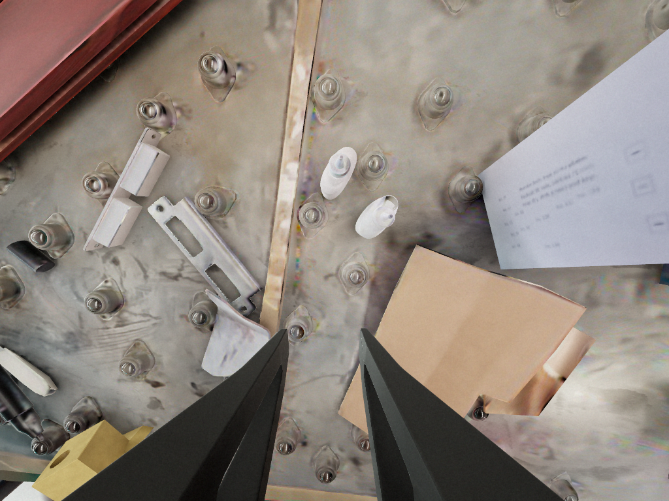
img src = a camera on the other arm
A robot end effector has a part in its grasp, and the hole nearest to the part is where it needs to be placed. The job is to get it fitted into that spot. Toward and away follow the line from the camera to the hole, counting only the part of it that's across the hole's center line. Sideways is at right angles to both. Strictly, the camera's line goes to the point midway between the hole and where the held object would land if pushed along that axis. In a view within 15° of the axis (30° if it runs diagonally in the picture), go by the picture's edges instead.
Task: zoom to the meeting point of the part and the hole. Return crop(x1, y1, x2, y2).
crop(0, 391, 110, 501)
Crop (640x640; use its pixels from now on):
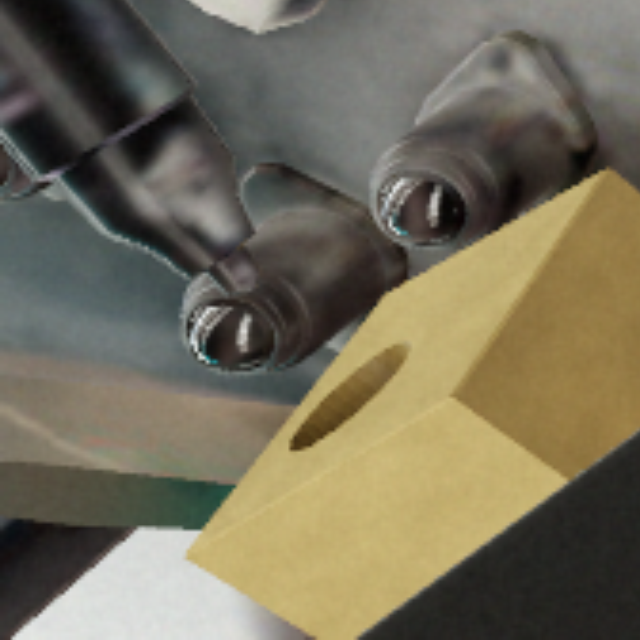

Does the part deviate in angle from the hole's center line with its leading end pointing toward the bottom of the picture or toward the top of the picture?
down

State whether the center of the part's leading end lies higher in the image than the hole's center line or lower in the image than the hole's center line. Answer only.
higher

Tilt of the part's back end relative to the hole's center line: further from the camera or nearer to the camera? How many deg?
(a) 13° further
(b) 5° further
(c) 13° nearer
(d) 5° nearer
a

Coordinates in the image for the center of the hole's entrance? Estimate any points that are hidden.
(352,394)

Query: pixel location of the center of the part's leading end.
(250,290)

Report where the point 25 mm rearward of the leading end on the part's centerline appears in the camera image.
(143,161)

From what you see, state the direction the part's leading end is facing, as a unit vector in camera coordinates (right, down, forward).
[0.51, 0.86, 0.10]

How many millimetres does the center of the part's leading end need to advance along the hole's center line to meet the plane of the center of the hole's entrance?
22.9 mm

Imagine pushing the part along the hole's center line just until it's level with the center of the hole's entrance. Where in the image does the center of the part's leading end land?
(370,375)

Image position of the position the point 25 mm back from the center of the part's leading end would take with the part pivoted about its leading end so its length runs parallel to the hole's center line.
(108,190)
